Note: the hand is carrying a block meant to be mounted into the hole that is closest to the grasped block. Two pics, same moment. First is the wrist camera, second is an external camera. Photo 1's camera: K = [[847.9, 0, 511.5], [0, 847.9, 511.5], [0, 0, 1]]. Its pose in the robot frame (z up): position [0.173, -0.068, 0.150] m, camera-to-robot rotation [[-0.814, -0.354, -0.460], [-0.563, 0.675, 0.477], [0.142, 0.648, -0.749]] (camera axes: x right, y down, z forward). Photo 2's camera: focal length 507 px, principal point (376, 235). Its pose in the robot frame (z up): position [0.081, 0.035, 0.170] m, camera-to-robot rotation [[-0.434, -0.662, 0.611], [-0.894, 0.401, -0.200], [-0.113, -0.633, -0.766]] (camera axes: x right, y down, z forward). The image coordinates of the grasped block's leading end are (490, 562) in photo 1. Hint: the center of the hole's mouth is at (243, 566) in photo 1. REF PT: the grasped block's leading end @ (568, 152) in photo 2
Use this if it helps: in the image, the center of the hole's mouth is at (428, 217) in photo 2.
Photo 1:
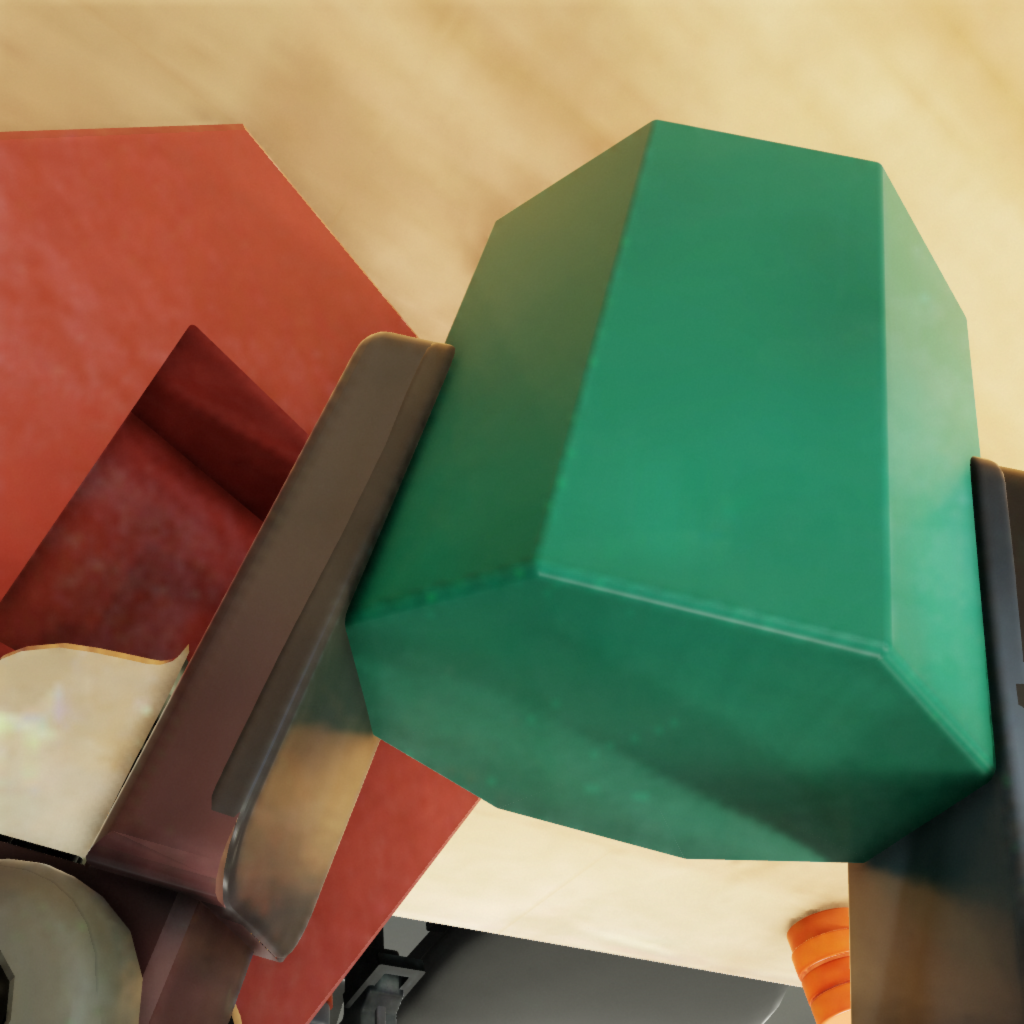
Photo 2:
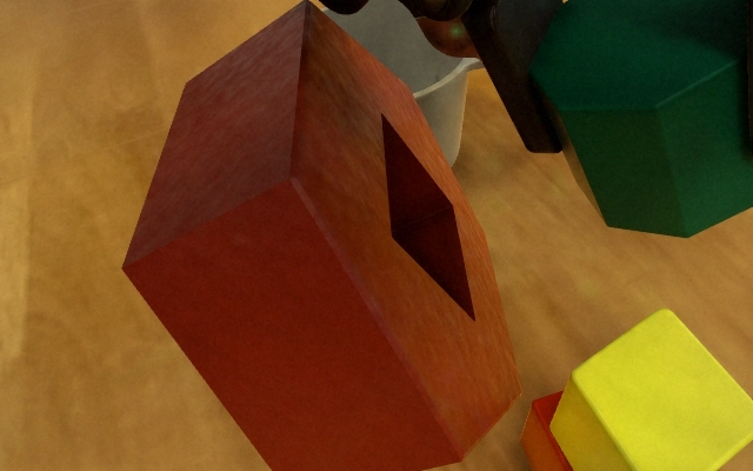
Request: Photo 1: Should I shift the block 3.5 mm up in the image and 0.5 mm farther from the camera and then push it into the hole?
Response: No. Swing the block's rear end 6 degrees down in the image and 6 degrees farther from the camera, pivoting on its leading end. Then make that move, and push it straight in.
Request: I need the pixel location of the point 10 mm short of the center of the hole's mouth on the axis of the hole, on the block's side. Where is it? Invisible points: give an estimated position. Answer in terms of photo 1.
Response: (305, 555)
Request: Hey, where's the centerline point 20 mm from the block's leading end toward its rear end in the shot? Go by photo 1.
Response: (688, 507)
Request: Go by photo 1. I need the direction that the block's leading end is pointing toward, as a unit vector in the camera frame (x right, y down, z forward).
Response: [-0.73, 0.24, 0.64]
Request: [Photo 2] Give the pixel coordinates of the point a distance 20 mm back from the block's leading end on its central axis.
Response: (665, 98)
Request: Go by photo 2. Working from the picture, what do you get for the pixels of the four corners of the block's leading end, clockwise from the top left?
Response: (520, 61), (560, 113), (611, 232), (574, 179)
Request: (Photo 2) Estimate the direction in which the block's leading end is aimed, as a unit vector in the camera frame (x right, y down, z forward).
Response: [-0.83, 0.48, 0.28]
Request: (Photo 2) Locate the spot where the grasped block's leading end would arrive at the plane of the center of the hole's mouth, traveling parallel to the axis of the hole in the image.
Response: (423, 216)
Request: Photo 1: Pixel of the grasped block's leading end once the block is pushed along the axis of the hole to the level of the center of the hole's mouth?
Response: (244, 598)
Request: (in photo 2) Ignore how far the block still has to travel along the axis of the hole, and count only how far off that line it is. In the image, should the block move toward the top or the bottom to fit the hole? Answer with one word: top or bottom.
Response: bottom
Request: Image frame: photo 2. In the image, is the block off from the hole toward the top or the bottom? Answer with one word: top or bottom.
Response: top
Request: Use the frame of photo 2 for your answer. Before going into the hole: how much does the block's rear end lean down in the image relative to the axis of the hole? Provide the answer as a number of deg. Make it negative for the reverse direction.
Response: -6
